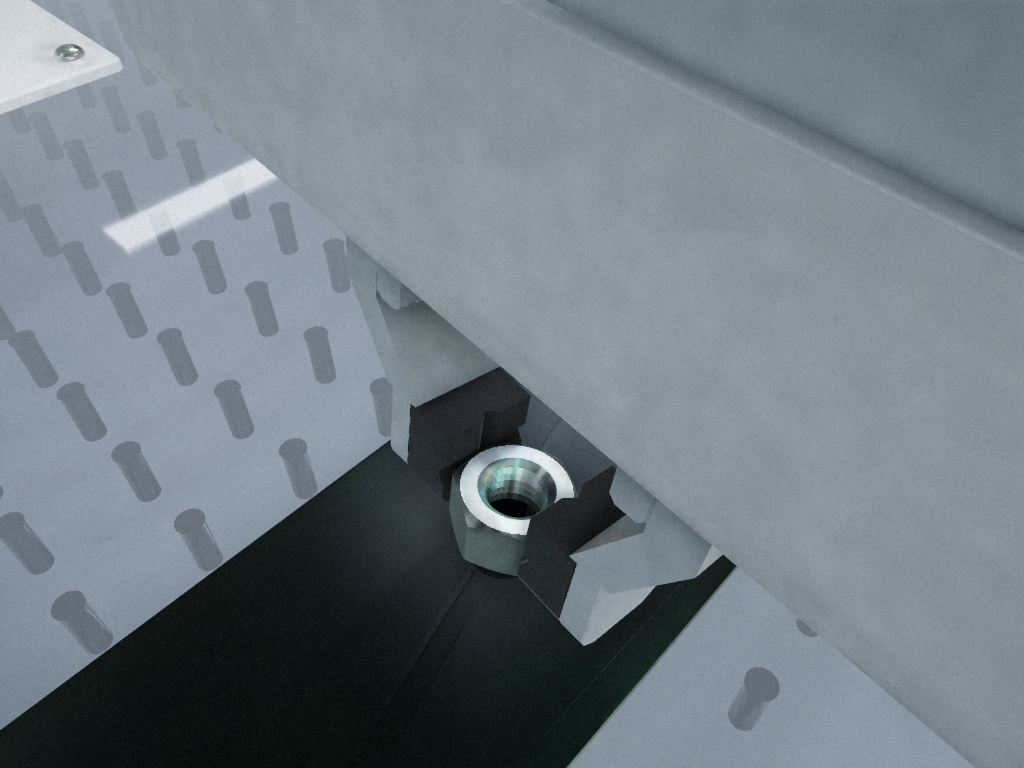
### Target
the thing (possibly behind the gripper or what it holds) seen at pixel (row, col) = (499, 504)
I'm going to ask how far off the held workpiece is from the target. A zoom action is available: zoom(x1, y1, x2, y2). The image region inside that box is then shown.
zoom(380, 440, 600, 660)
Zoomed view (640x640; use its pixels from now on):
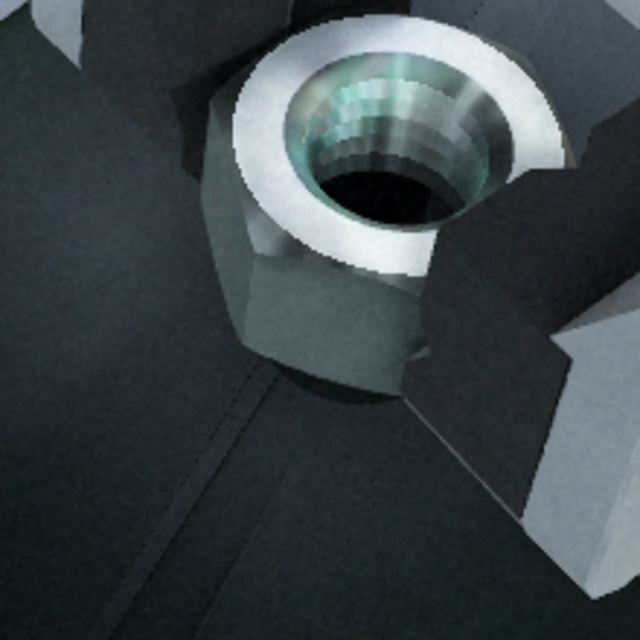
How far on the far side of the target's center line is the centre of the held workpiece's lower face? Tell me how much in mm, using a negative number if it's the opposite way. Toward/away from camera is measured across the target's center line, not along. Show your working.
Lower end at [376, 251], target at [363, 173]
Gap along the axis ≈ 2.7 mm
Pushed straight on, it lands at [376, 276]
Its miss has a component of 102.5 px to the near side
Scale that way ≈ 14.27 px/mm
Offset = 102.5 / 14.27 = 7.2 mm
Final answer: -7.2
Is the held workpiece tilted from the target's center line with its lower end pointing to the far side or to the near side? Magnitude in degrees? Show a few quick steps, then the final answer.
If it were straight, the held workpiece would be seen about 32° from end-on
It's seen about 38° from end-on
Its top leans 38 - 32 = 6° to the far side, so its lower end points to the near side
Final answer: 6 deg to the near side
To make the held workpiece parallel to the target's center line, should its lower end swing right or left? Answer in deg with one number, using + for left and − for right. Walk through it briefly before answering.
Lower end at [376, 251]
10 mm back along its center line: [398, 140]
If it were straight, that would be at [377, 152]
The difference has a component of 20.6 px right
At about 18.3 px/mm, that's 20.6 / 18.3 = 1.1 mm
Its top leans asin(1.1 / 10) = 6° that way, so its lower end points left
Final answer: -6
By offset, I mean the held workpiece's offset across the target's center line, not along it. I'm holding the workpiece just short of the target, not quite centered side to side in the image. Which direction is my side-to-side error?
Rightward.
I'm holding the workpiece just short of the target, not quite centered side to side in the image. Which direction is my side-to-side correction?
Leftward.
